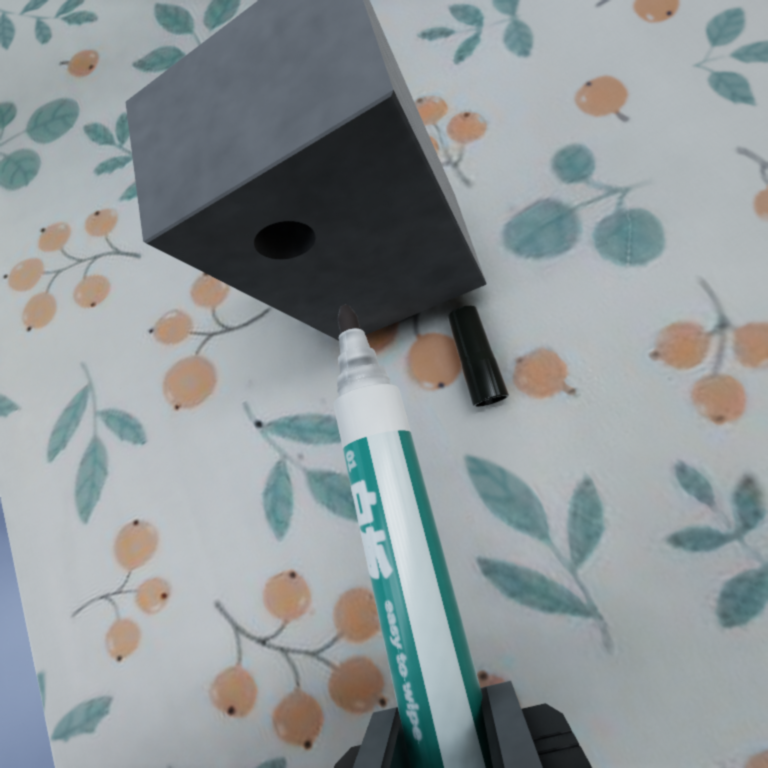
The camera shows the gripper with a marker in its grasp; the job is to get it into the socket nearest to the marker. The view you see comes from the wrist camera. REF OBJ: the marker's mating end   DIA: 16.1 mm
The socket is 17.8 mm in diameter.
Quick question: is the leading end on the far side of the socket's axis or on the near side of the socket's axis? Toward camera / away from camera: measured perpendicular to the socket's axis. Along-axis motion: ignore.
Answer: Near side

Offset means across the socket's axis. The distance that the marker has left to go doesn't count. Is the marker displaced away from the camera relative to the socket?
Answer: No

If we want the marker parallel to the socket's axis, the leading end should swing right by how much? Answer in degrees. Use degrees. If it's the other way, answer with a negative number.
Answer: -1

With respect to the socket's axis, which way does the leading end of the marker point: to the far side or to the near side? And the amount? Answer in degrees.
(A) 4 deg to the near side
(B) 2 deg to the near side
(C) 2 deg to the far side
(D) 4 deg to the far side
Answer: D

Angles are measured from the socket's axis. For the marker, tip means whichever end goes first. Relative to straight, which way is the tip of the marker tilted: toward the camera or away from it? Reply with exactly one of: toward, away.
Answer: away
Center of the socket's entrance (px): [285, 241]
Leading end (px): [344, 306]
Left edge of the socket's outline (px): [254, 247]
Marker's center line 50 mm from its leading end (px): [391, 498]
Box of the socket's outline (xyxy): [253, 221, 315, 259]
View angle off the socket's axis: 55 deg
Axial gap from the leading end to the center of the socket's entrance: 28 mm
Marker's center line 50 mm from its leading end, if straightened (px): [393, 498]
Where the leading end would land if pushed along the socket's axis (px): [321, 216]
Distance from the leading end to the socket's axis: 14 mm
